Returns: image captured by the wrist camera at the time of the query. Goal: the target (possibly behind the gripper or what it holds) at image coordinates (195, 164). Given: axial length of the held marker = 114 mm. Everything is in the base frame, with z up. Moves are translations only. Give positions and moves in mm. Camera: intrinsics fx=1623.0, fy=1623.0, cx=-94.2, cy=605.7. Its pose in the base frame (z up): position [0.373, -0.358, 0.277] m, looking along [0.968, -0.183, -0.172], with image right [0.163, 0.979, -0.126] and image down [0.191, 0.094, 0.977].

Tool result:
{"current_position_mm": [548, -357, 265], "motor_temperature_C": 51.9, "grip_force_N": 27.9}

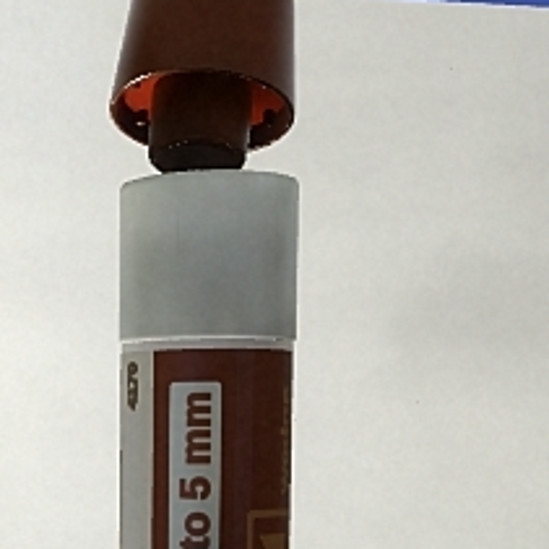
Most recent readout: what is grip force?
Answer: 27.9 N
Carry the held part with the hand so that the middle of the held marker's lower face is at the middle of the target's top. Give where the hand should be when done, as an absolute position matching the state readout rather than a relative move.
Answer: [550, -359, 262]
